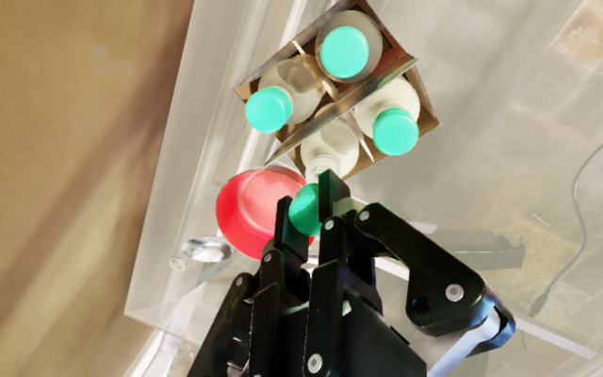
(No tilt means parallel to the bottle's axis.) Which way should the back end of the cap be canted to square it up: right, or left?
It should be canted right.
